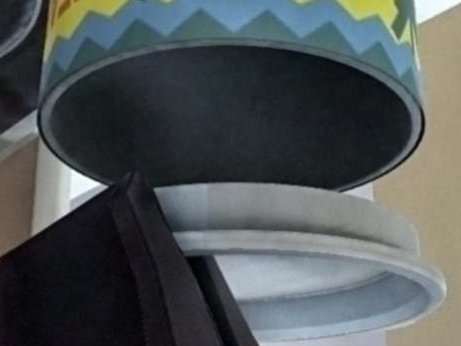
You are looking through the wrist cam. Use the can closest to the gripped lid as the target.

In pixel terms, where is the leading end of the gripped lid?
x=232, y=246

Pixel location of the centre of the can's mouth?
x=229, y=140

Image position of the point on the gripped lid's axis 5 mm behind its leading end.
x=232, y=276

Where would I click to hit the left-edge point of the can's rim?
x=52, y=138

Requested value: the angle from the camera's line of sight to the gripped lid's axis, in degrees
73

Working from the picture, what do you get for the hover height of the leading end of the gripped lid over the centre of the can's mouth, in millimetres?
17.6

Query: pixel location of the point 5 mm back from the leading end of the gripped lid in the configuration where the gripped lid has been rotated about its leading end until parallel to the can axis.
x=232, y=276

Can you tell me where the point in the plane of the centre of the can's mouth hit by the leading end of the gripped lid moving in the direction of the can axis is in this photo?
x=233, y=147

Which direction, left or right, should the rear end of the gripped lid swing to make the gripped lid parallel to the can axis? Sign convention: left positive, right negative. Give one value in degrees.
+1

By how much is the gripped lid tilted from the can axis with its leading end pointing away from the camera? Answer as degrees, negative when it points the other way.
-1

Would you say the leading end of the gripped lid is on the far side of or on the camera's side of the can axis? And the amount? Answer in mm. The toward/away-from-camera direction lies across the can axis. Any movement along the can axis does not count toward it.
2.8 mm to the far side

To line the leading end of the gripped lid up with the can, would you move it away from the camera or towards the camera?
Towards
